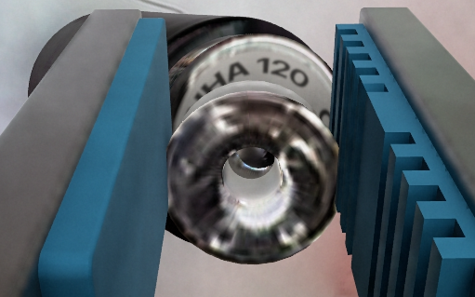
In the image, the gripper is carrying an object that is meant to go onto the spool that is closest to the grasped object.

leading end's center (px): (251, 156)
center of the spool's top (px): (260, 142)
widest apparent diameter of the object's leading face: 157 px
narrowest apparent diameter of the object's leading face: 149 px
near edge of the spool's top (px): (162, 107)
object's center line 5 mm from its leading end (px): (251, 168)
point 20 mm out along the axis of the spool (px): (329, 163)
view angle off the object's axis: 18.0°
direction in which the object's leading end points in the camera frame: [0.00, -0.27, 0.96]
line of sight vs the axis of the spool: 25.4°
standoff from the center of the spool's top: 8 mm
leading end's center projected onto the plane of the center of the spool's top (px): (230, 148)
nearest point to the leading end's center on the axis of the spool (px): (283, 149)

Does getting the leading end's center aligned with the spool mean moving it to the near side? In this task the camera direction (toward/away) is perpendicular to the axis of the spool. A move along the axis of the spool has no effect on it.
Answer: no

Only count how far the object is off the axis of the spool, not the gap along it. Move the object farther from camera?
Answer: Yes

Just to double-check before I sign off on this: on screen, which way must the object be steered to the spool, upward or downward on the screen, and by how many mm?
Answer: Upward, 2 mm

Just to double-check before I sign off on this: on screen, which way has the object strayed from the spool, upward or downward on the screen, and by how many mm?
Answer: Downward, 2 mm

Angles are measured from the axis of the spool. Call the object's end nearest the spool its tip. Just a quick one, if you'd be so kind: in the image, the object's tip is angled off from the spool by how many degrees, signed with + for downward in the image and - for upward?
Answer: -15.8°

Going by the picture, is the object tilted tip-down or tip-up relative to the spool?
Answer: tip-up

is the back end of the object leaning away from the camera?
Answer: no

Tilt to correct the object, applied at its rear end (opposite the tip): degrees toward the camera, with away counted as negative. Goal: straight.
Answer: -18.1°
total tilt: 23.9°
